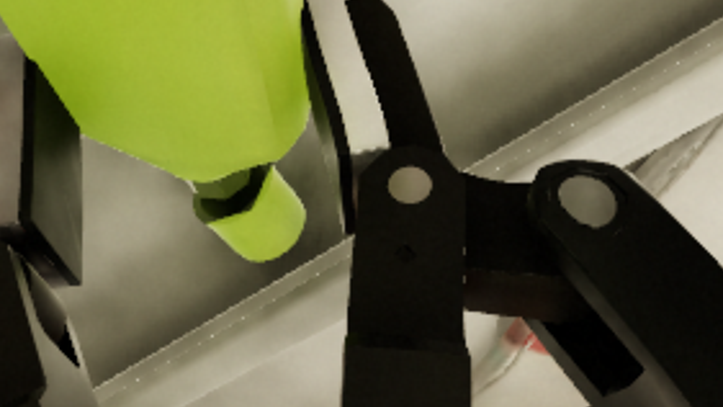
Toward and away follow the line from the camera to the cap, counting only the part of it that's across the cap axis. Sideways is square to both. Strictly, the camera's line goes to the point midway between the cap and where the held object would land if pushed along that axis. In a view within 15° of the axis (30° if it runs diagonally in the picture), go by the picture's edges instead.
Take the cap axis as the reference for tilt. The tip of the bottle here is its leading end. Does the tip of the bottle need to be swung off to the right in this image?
Yes.

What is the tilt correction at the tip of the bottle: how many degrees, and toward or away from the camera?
25.1° toward the camera
